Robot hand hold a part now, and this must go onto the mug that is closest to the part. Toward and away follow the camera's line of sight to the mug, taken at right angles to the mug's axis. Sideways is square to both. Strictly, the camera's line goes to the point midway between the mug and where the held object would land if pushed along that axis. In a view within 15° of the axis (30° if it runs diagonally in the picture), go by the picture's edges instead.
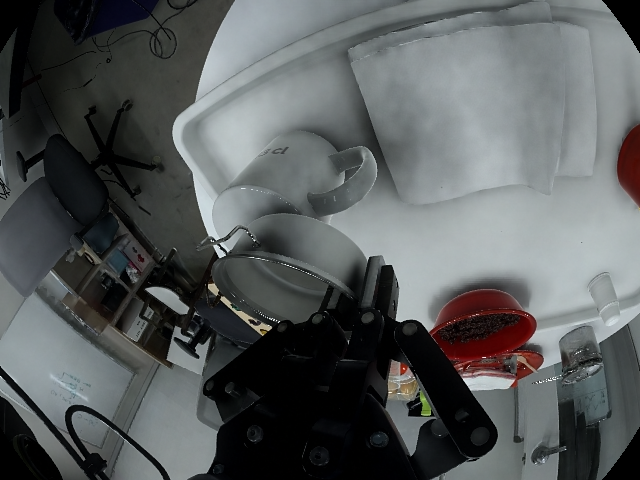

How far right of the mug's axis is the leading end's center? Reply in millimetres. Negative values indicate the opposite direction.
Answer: 34
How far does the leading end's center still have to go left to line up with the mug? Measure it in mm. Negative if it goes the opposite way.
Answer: 34
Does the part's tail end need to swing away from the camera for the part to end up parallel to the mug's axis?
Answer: no
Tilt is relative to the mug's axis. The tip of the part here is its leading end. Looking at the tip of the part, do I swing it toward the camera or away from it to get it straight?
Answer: Away
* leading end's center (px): [305, 258]
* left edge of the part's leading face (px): [248, 231]
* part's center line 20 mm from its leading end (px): [295, 283]
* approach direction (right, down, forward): [0.25, -0.68, 0.69]
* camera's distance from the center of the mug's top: 17.8 cm
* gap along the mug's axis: 4 mm
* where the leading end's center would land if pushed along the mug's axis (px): [306, 255]
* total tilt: 5 deg
